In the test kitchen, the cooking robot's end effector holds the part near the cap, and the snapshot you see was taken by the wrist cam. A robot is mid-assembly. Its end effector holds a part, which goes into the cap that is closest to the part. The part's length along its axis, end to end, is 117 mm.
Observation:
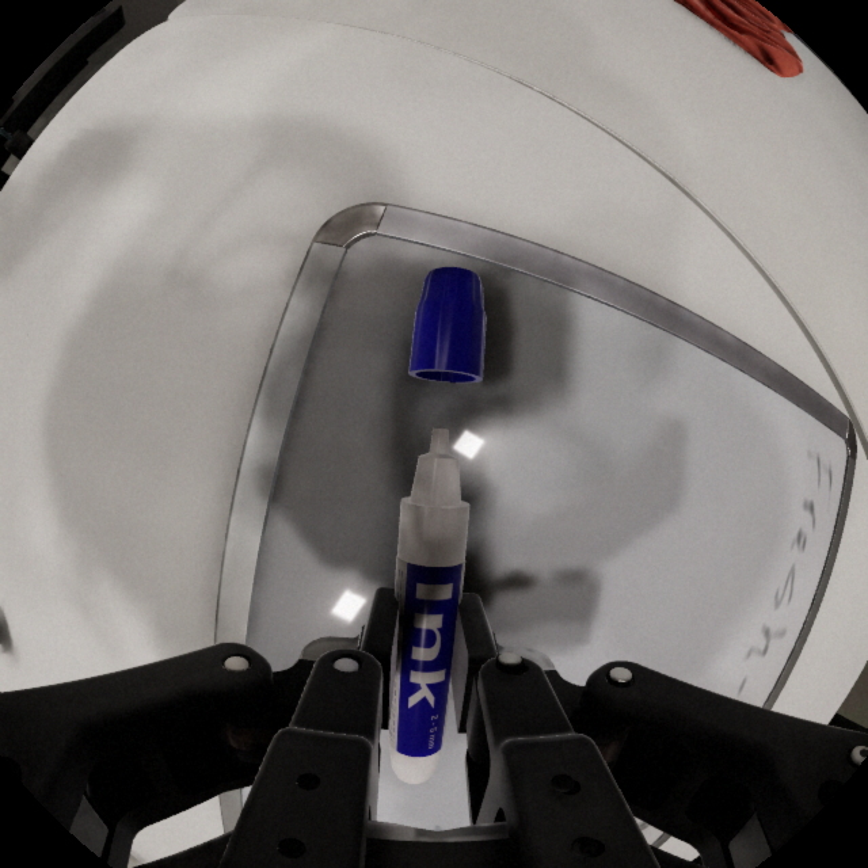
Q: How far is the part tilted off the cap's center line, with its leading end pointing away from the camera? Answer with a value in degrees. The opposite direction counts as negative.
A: 1.1
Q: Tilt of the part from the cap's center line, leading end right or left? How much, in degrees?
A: left, 0.6 degrees
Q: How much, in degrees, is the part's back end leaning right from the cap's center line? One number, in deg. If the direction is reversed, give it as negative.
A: 0.6
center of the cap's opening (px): (445, 376)
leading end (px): (441, 429)
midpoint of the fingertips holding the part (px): (425, 618)
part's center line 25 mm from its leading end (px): (433, 526)
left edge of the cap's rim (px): (415, 374)
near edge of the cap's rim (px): (446, 371)
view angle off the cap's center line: 80.5 degrees
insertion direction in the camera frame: [0.09, -1.00, 0.01]
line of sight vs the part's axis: 87.4 degrees
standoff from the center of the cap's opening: 12.9 mm
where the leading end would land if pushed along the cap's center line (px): (445, 378)
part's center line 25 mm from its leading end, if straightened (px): (432, 526)
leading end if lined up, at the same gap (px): (441, 428)
